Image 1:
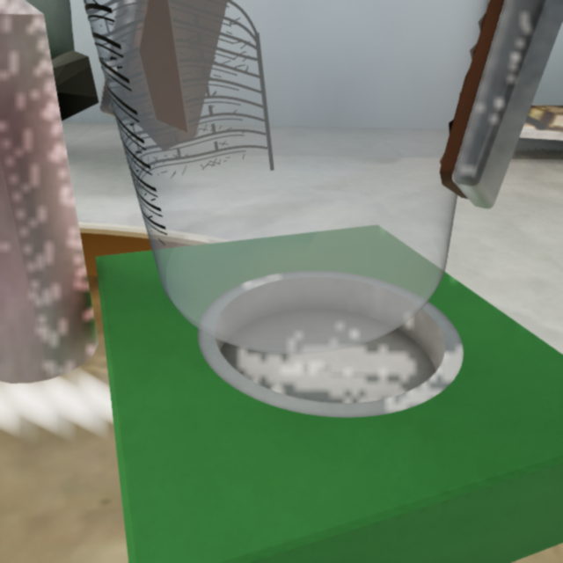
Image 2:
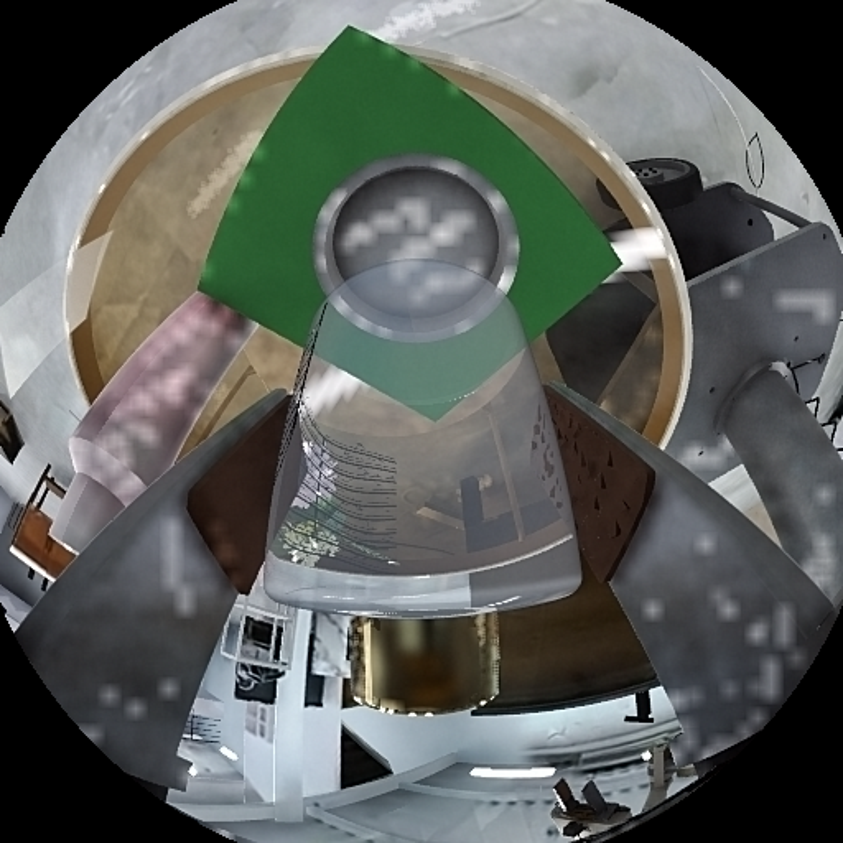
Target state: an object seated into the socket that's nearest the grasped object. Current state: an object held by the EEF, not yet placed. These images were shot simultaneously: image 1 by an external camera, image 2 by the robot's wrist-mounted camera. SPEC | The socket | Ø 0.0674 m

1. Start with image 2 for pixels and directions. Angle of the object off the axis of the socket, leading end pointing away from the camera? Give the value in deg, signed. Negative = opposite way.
-12
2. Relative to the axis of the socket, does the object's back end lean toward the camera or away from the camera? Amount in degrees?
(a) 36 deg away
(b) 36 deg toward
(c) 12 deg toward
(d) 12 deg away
d
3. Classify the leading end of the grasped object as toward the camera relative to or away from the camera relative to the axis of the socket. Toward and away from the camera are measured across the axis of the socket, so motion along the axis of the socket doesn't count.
away
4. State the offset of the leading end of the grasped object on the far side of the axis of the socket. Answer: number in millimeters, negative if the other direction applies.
20.6
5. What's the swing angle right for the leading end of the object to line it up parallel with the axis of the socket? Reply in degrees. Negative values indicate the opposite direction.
1
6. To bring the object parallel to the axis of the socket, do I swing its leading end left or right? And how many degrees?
right, 1 deg
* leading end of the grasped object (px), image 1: (301, 258)
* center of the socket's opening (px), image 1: (328, 327)
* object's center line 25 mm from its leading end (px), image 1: (295, 162)
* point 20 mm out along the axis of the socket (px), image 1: (333, 267)
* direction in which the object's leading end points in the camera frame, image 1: [0.07, 0.78, 0.62]
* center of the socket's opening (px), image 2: (415, 255)
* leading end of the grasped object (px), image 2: (416, 346)
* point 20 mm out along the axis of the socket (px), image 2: (414, 273)
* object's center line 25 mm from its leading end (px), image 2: (418, 412)
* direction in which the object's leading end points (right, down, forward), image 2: [-0.03, -0.86, 0.52]
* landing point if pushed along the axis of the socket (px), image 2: (417, 304)
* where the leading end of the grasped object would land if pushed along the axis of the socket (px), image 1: (295, 362)
